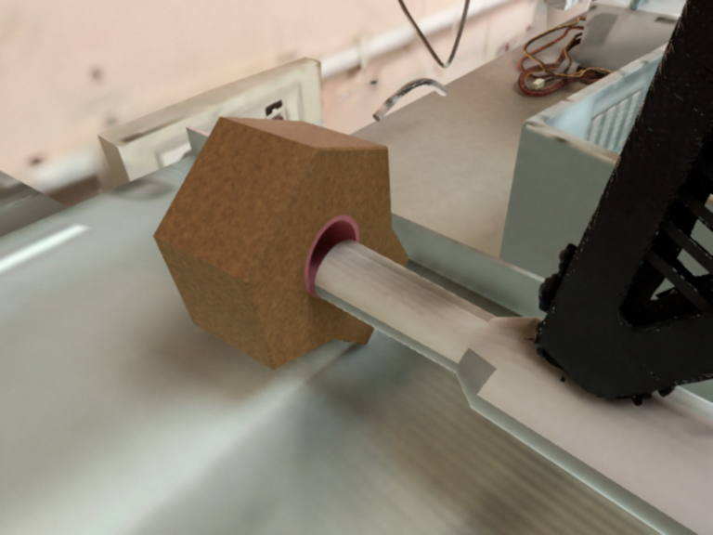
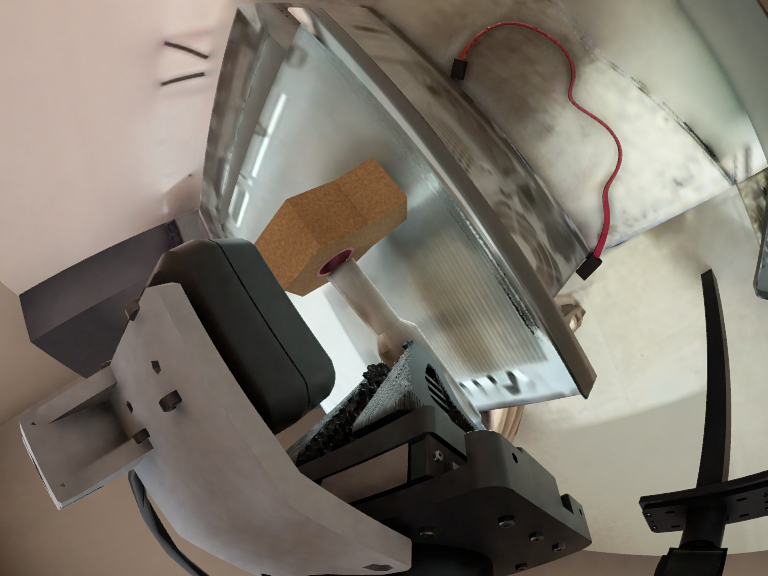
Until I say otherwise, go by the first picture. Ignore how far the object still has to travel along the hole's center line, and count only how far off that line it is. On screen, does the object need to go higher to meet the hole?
Yes

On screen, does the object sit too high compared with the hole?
No

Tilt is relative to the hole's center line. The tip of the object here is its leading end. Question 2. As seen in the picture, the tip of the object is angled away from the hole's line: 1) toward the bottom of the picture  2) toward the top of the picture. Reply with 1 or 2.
2

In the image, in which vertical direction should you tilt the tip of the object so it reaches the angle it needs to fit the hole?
Down
